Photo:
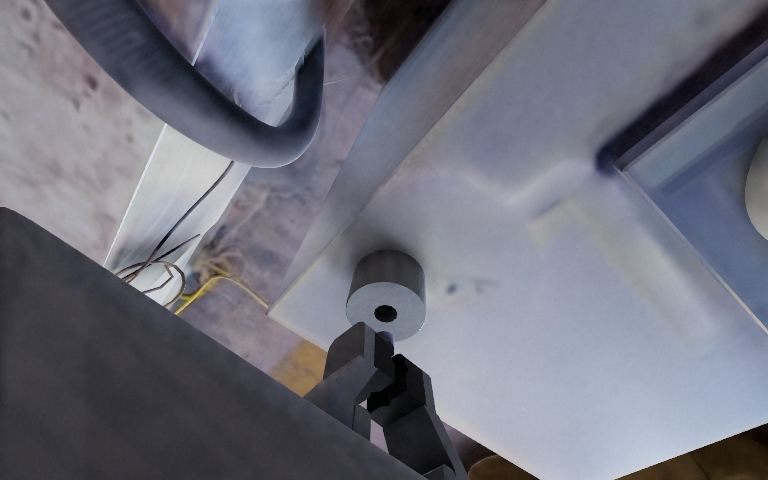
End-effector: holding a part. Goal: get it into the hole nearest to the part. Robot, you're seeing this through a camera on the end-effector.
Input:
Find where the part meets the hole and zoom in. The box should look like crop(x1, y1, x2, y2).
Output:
crop(350, 280, 450, 380)
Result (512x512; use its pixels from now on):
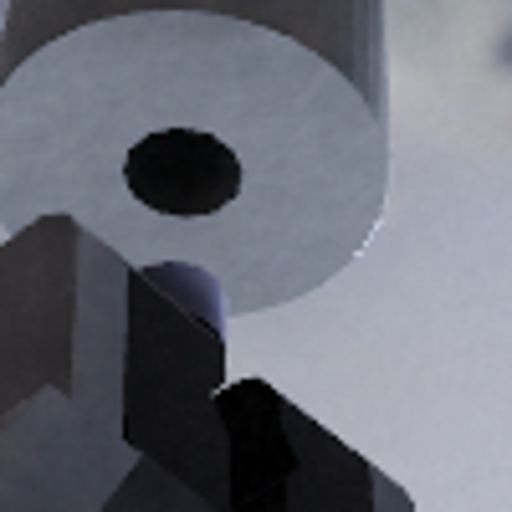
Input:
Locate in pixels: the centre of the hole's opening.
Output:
[182, 173]
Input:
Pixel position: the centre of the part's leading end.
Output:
[173, 300]
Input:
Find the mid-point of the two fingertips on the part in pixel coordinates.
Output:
[157, 381]
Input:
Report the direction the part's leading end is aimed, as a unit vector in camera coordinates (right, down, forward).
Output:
[0.04, -0.50, 0.87]
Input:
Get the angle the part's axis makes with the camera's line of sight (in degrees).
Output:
46
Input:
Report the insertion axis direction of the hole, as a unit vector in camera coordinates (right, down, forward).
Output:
[0.07, -0.51, 0.86]
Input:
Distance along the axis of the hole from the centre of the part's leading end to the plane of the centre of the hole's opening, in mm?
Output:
15.4 mm
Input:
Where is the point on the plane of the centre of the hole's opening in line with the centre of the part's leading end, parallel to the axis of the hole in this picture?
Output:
[187, 158]
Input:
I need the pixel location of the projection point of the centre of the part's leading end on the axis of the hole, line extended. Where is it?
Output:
[168, 316]
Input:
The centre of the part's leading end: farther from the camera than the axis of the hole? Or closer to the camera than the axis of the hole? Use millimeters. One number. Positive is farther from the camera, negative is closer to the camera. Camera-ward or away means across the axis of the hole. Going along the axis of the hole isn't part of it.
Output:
-1.7
